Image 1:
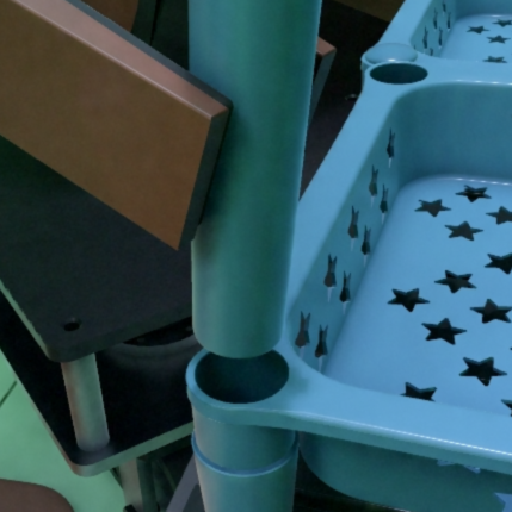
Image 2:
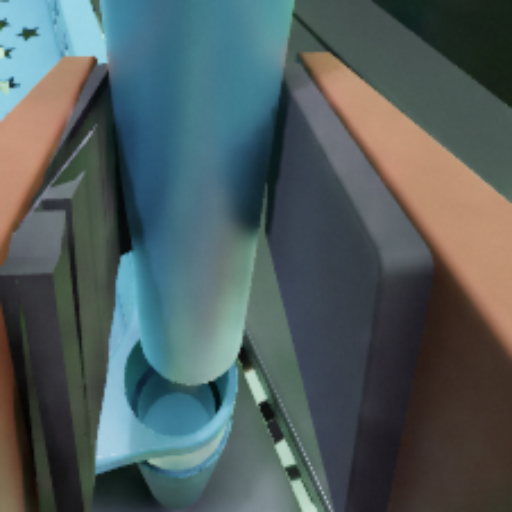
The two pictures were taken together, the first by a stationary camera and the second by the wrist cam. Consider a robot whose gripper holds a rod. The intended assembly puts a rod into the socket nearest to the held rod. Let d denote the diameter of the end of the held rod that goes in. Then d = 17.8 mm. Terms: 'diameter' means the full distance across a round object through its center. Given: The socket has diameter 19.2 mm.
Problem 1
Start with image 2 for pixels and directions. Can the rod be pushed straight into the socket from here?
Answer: No. Swing the rod's back end 6° to the near side, pivoting on its bottom. Shift the rod 3 mm left and 2 mm to the near side. Then push it straight in.
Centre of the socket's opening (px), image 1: (241, 371)
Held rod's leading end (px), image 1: (237, 331)
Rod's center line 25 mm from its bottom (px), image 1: (243, 225)
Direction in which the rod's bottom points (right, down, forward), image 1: [-0.01, 0.77, 0.64]
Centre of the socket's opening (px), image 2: (175, 374)
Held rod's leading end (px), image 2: (191, 334)
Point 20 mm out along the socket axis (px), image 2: (175, 326)
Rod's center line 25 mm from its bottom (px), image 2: (192, 242)
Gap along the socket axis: 13 mm
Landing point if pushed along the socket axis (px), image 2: (190, 363)
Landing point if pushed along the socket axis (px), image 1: (240, 381)
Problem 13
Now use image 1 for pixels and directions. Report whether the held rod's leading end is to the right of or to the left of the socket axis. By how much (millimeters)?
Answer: 0 mm
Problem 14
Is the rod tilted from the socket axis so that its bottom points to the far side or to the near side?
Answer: Far side
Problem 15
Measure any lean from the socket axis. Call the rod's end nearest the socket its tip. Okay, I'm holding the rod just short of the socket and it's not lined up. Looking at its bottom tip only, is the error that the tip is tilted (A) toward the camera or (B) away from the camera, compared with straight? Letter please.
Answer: B
